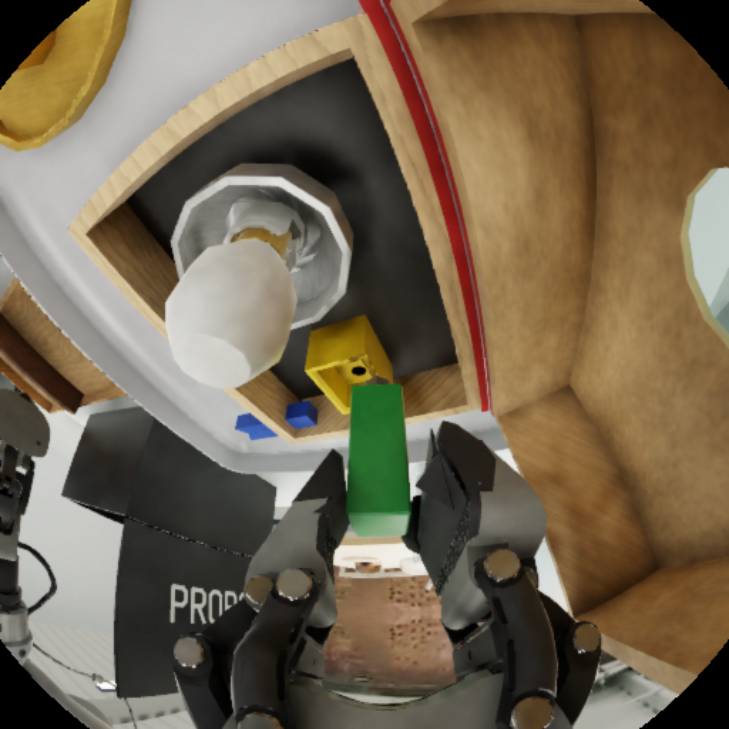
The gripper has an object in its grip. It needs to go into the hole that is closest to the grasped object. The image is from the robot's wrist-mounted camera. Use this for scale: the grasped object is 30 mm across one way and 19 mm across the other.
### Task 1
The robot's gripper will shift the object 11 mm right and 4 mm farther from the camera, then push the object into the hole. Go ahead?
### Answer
No. That move goes the wrong way. Tilt the object's tail end 4° farther from the camera, pivoting on its leading end. Turn it 17° counterclockwise, as seen from its tail end. Shift the object 11 mm left and 4 mm farther from the camera. Then guide it straight in.
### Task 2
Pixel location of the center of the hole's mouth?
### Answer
(352, 388)
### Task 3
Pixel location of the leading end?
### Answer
(377, 392)
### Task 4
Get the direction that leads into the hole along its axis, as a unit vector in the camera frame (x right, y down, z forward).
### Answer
[0.00, -0.77, 0.64]
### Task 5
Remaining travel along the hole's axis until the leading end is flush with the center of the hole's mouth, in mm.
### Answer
5 mm
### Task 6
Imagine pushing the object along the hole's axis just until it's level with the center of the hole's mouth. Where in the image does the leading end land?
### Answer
(377, 382)
